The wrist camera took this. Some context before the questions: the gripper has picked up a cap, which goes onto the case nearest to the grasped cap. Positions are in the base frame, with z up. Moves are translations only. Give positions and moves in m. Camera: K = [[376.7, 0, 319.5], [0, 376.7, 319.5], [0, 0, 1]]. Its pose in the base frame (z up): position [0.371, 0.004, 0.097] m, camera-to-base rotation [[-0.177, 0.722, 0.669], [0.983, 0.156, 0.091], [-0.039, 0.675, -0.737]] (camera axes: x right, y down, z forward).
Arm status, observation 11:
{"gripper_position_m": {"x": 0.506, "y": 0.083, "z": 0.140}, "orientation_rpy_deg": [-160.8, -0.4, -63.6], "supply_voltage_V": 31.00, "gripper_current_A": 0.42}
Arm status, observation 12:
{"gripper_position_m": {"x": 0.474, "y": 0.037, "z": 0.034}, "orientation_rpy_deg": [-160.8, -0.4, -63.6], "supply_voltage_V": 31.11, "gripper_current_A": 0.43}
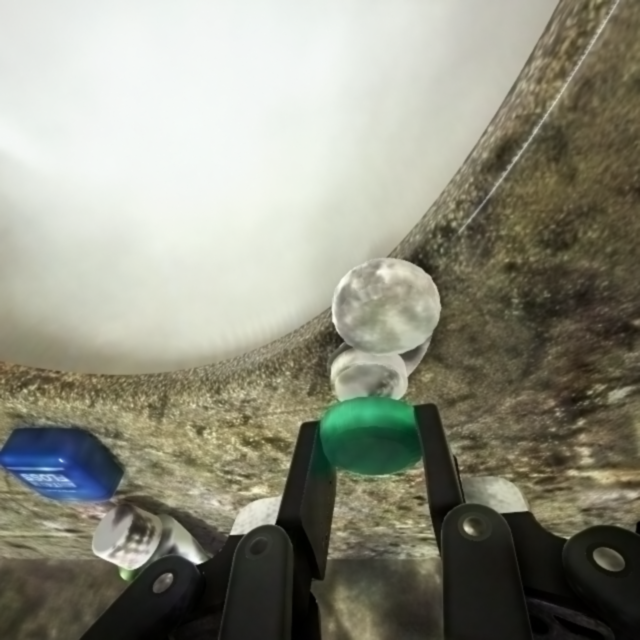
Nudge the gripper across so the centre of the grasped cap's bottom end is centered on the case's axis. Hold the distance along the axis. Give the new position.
{"x": 0.477, "y": 0.038, "z": 0.034}
